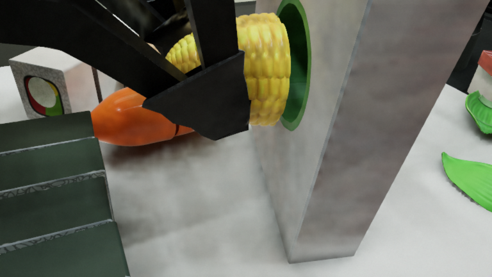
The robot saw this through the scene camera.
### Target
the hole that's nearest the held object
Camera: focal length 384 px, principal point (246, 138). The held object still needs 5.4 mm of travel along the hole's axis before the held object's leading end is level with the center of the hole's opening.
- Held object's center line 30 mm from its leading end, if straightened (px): (186, 71)
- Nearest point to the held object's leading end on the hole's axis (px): (272, 63)
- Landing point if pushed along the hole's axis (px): (284, 69)
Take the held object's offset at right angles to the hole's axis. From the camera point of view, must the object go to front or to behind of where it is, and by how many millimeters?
To front, 3.7 mm
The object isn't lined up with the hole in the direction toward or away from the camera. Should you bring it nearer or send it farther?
Nearer
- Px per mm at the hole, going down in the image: 2.9
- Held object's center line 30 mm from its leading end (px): (187, 70)
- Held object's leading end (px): (270, 69)
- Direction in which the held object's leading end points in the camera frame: [0.96, -0.05, 0.26]
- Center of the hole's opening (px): (287, 63)
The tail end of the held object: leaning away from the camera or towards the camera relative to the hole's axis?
Towards
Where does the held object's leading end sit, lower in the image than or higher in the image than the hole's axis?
Lower
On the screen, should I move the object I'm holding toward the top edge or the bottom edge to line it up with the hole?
top
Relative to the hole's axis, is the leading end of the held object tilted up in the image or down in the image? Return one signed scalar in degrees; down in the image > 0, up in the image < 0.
1.2
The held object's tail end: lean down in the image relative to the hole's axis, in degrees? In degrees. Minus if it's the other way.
-1.2
